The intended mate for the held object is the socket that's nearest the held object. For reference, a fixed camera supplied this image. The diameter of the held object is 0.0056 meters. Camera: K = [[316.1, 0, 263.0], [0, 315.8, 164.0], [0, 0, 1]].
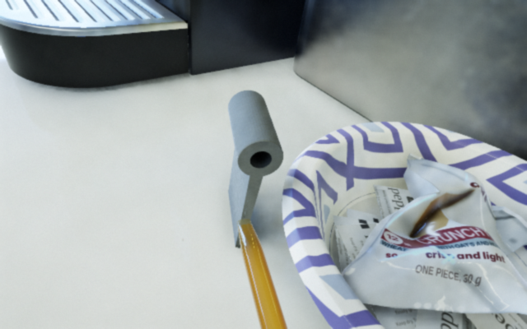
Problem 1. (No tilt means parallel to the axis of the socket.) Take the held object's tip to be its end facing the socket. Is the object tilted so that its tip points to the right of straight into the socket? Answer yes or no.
no

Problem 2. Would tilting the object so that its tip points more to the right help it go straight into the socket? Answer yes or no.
yes

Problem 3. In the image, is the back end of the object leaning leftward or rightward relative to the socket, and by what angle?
Rightward, 5.1°

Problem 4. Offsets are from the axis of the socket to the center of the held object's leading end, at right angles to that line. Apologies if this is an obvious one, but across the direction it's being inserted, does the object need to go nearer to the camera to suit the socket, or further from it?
further

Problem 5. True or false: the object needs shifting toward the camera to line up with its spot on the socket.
False

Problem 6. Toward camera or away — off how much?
3.0 mm toward the camera.

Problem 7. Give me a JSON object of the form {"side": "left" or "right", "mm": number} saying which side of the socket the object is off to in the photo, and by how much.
{"side": "left", "mm": 9.3}

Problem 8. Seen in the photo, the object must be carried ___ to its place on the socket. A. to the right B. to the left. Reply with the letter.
A

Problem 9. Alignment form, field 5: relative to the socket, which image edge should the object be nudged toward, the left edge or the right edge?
Right edge
